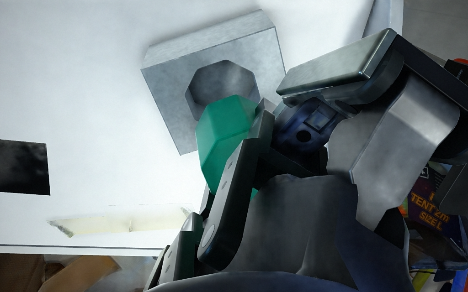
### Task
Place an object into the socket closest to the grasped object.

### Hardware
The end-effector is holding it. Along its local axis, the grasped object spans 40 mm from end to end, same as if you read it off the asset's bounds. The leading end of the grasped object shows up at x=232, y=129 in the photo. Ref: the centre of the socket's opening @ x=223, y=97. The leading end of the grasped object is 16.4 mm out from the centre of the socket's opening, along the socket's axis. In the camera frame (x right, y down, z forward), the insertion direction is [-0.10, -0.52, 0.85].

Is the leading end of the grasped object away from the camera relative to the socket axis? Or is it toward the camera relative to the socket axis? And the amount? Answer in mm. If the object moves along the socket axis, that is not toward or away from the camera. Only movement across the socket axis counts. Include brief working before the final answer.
Leading end at x=232, y=129, socket at x=223, y=97
Gap along the axis ≈ 16.4 mm
Pushed straight in, it lands at x=230, y=115
Its miss has a component of 19.8 px away from the camera
Scale that way ≈ 1.57 px/mm
Offset = 19.8 / 1.57 = 12.6 mm
So: away, 12.6 mm

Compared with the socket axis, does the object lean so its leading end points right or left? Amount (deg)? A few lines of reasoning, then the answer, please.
Leading end at x=232, y=129
10 mm back along its center line: x=235, y=137
If it were straight, that would be at x=234, y=138
The difference has a component of 1.5 px right
At about 1.92 px/mm, that's 1.5 / 1.92 = 0.8 mm
Its rear end leans asin(0.8 / 10) = 5° that way, so its leading end points left
So: left, 5°

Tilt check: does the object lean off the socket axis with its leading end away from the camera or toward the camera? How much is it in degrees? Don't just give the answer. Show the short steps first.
If it were straight, the object would be seen about 30° from end-on
It's seen about 28° from end-on
Its rear end leans 30 - 28 = 2° toward the camera, so its leading end points away from the camera
So: away, 2°

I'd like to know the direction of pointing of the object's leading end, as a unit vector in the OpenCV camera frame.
[-0.17, -0.48, 0.86]
